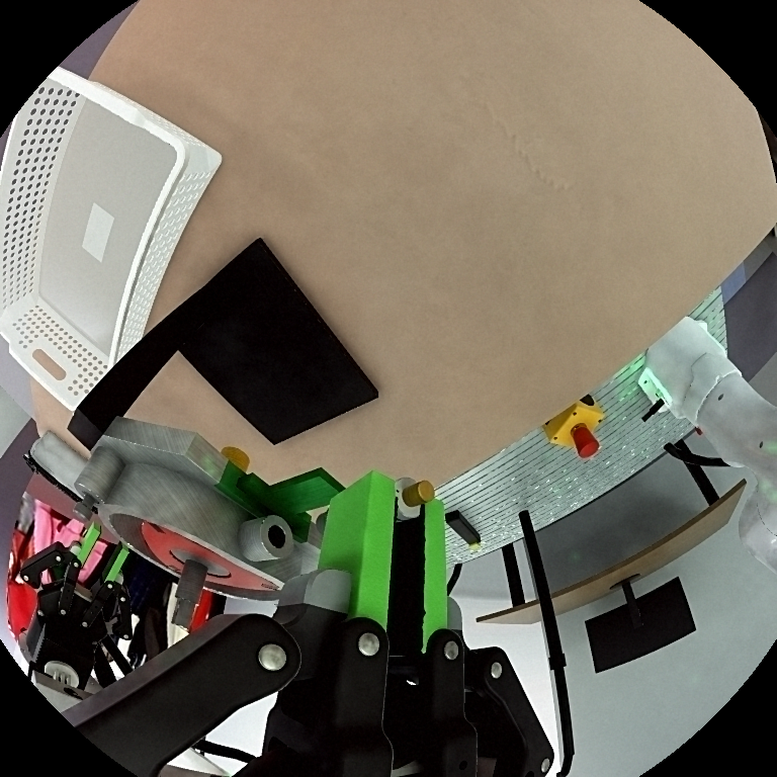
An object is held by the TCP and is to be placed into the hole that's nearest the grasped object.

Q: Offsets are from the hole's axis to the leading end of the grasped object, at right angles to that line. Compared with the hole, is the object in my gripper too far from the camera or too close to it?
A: It's too far from the camera.
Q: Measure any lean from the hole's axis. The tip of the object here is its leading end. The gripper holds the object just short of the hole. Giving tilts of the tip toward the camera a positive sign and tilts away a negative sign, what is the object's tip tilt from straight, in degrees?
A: -25.4°
